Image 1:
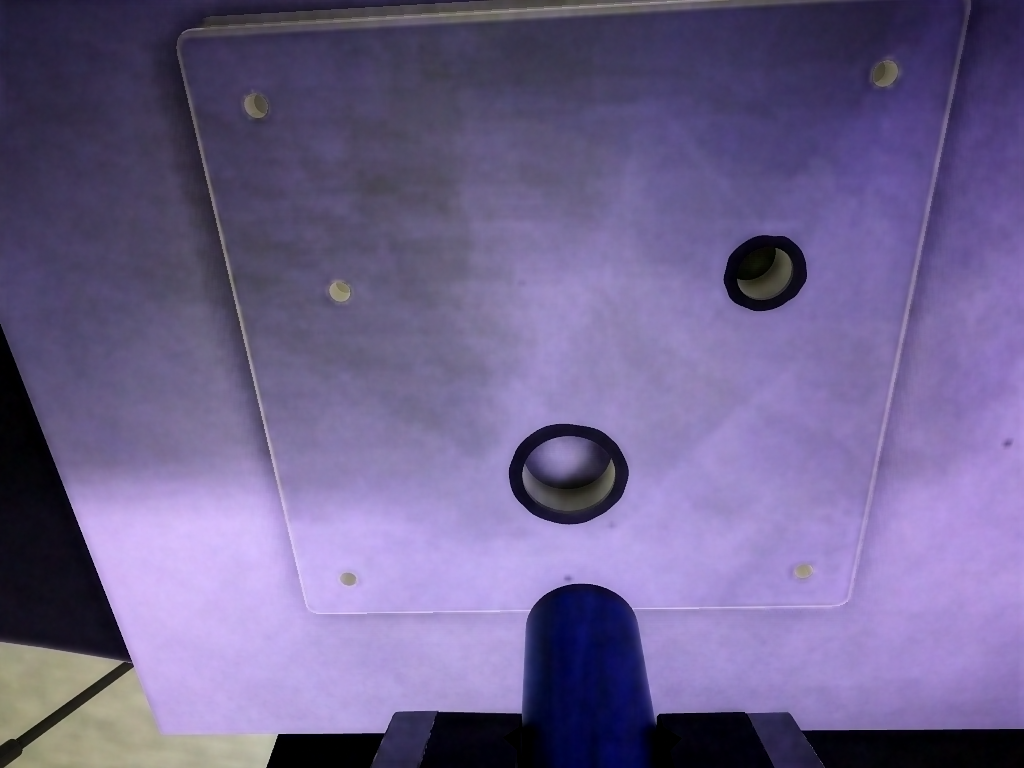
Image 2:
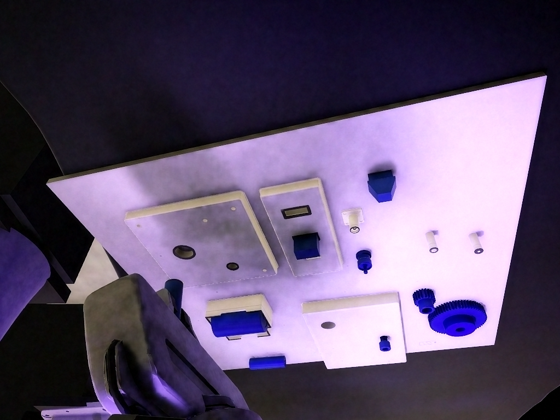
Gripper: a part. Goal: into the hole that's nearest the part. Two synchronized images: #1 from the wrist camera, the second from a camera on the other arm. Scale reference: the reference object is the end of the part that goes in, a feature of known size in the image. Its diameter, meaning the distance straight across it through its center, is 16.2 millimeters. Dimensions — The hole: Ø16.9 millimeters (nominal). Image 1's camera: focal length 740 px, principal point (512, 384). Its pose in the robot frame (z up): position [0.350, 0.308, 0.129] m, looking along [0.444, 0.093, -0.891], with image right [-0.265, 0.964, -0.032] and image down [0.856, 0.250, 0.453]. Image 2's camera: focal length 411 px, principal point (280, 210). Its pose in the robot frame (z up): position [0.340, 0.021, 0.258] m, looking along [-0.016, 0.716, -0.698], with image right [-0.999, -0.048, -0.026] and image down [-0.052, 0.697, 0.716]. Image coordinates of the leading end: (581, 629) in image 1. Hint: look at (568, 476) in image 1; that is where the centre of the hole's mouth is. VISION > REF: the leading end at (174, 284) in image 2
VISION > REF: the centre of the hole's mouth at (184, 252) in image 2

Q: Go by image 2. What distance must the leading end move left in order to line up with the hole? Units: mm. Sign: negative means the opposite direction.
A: -2.2
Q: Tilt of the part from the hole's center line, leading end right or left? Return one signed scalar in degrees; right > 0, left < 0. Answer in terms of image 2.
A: -6
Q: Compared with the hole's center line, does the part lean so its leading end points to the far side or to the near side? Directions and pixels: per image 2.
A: Far side
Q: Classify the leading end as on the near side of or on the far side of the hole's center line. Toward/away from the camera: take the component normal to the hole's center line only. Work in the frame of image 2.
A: Far side
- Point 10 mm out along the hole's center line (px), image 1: (570, 508)
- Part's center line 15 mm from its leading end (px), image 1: (586, 706)
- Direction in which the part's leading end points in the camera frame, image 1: [0.05, -0.33, 0.94]
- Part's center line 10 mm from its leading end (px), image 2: (173, 293)
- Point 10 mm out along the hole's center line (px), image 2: (182, 260)
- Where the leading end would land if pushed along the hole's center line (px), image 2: (181, 253)
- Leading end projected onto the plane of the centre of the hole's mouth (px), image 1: (572, 489)
